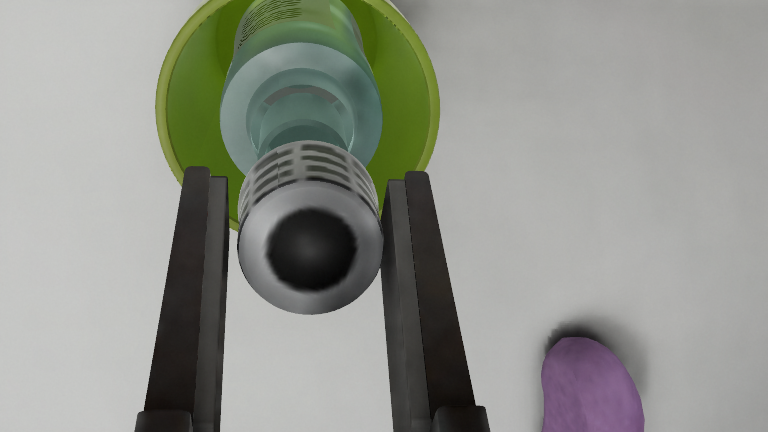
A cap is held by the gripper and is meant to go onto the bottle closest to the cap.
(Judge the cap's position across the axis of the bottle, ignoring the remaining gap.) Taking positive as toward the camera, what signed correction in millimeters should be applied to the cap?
+2.0 mm

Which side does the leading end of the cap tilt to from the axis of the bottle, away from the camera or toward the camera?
away

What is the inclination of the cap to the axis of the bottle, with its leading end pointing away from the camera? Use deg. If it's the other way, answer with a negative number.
+4
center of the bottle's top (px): (303, 163)
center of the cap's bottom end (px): (308, 207)
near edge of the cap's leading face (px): (304, 140)
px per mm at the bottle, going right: 4.6
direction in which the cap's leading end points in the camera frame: [-0.10, -0.32, 0.94]
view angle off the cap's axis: 19°
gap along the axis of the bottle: 20.6 mm
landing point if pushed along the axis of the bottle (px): (306, 171)
